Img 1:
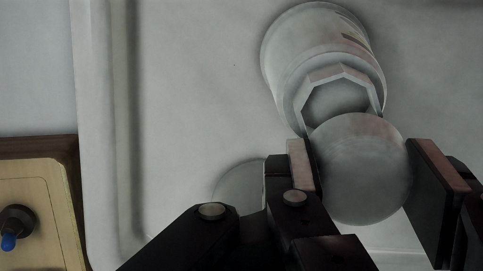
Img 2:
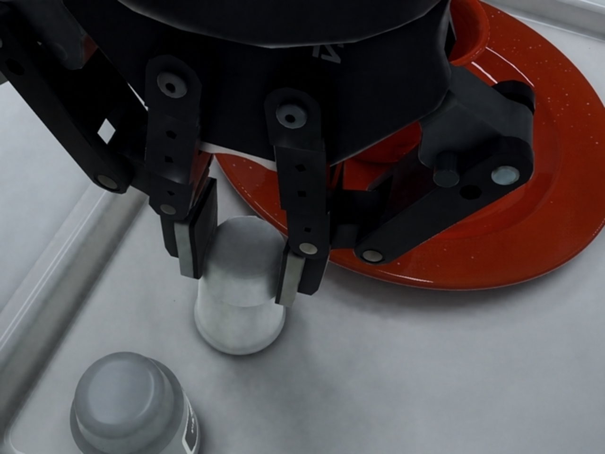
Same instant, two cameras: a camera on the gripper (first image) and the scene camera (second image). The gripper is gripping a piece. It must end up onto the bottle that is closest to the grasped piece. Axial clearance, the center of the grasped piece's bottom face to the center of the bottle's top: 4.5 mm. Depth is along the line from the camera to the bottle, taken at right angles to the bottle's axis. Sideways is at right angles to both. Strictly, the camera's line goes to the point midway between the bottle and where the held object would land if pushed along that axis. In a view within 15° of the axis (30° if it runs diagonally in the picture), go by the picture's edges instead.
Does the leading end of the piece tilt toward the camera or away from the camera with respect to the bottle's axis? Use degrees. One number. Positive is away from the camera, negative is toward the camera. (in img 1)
0
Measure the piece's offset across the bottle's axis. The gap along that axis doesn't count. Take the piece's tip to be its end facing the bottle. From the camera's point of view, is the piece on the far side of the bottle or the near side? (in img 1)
The far side
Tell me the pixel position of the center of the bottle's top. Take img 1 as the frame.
(338, 114)
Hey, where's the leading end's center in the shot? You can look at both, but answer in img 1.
(353, 162)
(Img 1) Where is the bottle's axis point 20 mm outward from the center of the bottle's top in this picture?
(350, 141)
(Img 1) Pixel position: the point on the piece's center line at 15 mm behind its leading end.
(362, 185)
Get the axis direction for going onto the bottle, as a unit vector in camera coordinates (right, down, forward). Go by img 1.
[0.01, -0.39, 0.92]
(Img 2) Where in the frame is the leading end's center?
(245, 267)
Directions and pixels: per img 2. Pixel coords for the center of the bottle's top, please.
(244, 241)
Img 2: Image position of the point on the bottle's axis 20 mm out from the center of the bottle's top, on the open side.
(245, 212)
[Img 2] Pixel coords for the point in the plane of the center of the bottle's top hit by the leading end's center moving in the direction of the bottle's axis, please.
(244, 273)
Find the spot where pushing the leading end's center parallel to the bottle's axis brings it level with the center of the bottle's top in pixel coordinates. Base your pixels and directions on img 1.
(350, 156)
